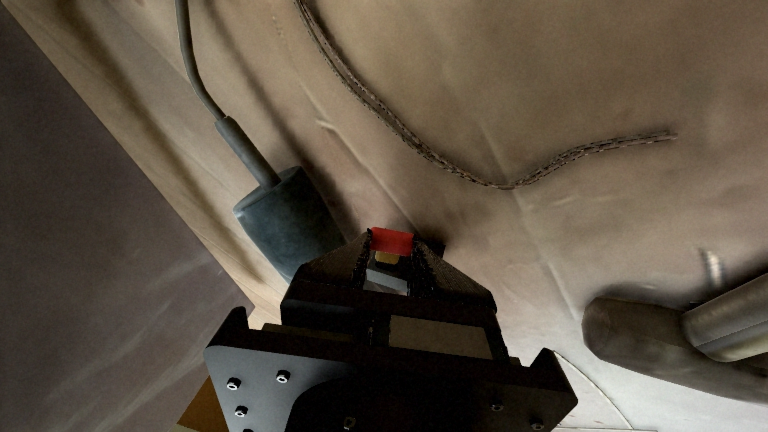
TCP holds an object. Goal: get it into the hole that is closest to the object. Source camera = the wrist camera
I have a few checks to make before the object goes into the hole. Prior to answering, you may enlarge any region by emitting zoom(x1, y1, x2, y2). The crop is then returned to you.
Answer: zoom(350, 200, 450, 300)
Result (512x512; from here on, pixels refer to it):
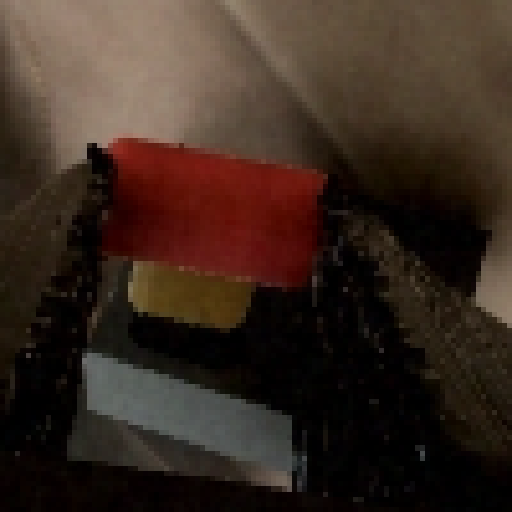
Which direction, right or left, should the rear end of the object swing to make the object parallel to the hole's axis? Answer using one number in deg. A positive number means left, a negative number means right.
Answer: 6
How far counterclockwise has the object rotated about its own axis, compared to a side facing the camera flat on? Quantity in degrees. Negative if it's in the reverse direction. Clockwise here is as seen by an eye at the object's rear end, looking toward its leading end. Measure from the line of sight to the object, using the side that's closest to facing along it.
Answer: 5
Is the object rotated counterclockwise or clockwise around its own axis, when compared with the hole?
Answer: counterclockwise
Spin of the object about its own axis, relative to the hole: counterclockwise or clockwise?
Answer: counterclockwise
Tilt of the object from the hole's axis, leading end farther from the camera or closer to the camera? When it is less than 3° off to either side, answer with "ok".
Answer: farther
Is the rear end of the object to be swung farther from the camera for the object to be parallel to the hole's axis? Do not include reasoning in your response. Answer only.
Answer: yes
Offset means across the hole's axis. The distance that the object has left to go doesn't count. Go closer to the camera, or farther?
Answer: Farther.
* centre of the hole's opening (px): (187, 332)
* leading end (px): (186, 303)
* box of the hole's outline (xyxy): [128, 296, 247, 369]
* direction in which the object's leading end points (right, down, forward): [-0.11, 0.59, 0.80]
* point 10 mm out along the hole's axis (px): (189, 293)
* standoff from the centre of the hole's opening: 10.6 mm
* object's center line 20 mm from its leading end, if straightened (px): (189, 215)
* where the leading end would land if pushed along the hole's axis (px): (185, 344)
